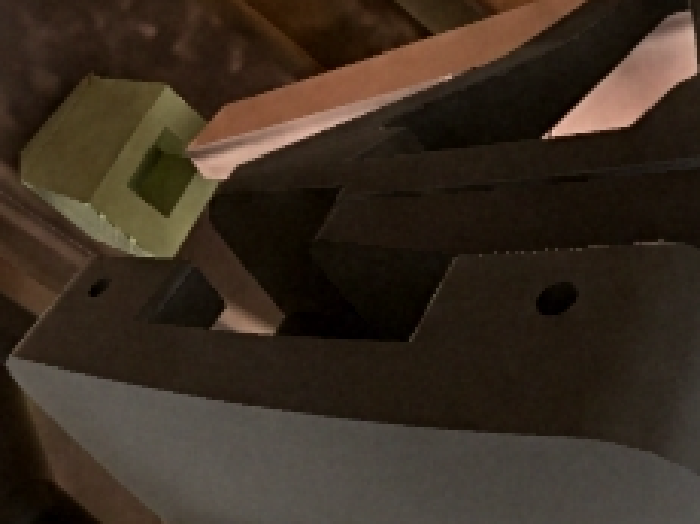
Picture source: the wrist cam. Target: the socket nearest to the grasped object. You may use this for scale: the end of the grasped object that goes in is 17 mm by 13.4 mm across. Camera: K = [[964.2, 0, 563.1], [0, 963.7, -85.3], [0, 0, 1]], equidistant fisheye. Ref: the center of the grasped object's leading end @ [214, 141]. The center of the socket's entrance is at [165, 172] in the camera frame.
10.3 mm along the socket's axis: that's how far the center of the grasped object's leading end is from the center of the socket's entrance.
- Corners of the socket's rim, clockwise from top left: [165, 125], [203, 160], [166, 219], [125, 185]
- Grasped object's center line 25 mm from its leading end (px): [283, 133]
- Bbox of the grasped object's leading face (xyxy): [184, 105, 243, 178]
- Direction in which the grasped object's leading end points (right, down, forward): [-0.85, 0.22, 0.48]
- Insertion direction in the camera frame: [-0.80, 0.09, 0.59]
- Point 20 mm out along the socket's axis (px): [209, 182]
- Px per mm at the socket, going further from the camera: 3.5
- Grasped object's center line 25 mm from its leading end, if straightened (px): [276, 150]
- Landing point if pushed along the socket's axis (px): [192, 137]
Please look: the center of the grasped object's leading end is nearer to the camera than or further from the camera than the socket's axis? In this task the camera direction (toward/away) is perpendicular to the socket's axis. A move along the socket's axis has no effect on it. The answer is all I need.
Further
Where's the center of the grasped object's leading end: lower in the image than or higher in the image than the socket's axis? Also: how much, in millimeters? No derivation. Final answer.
10 mm higher
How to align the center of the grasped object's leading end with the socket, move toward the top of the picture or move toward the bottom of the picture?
Down
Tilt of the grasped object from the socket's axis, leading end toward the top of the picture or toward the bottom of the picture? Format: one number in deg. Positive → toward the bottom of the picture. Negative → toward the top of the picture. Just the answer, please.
9
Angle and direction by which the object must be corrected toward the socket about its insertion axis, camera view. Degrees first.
14° counterclockwise
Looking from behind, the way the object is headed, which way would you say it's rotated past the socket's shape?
Clockwise.
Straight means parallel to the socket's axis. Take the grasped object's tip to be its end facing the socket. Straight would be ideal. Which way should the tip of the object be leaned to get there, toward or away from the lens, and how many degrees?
Away from the lens, 4°
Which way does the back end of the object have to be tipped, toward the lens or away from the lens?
Toward the lens
